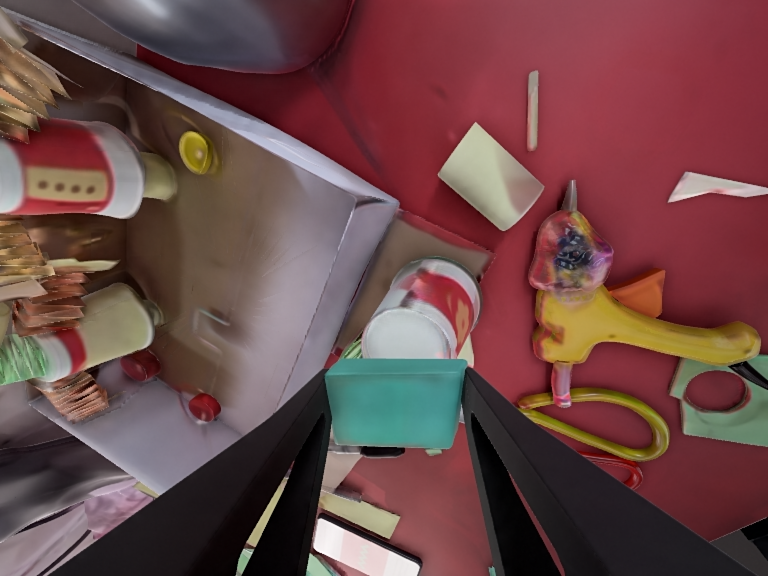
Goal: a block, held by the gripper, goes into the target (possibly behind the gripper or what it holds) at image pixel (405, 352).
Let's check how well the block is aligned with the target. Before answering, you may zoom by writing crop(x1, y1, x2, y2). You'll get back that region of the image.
crop(240, 210, 580, 550)
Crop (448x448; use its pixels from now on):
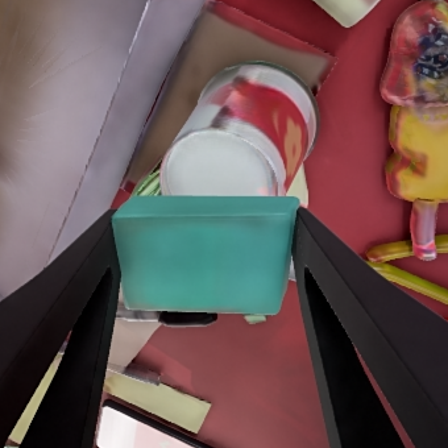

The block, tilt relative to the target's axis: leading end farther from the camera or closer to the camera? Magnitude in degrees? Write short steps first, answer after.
Leading end at [212, 246]
10 mm back along its center line: [212, 276]
If it were straight, that would be at [203, 271]
The difference has a component of 2.2 px farther from the camera
At about 2.76 px/mm, that's 2.2 / 2.76 = 0.8 mm
Its rear end leans asin(0.8 / 10) = 5° that way, so its leading end points closer to the camera
Answer: closer, 5°

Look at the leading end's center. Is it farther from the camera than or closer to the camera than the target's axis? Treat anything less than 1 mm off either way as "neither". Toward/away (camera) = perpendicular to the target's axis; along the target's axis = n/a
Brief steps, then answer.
Leading end at [212, 246], target at [218, 187]
Gap along the axis ≈ 47.5 mm
Pushed straight in, it lands at [239, 166]
Its miss has a component of 27.5 px closer to the camera
Scale that way ≈ 2.05 px/mm
Offset = 27.5 / 2.05 = 13.4 mm
Answer: closer

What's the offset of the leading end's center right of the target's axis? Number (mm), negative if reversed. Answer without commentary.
5.0

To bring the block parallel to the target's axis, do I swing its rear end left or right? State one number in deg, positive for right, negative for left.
-16

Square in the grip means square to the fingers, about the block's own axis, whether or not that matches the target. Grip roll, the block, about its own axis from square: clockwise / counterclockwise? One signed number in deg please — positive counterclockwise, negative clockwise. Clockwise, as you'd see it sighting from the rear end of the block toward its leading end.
-1
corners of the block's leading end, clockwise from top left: [125, 193], [300, 194], [286, 291], [139, 288]
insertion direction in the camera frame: [0.28, -0.34, 0.90]
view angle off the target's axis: 35°
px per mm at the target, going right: 2.4
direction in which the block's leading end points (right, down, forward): [0.04, -0.49, 0.87]
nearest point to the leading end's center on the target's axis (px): [185, 271]
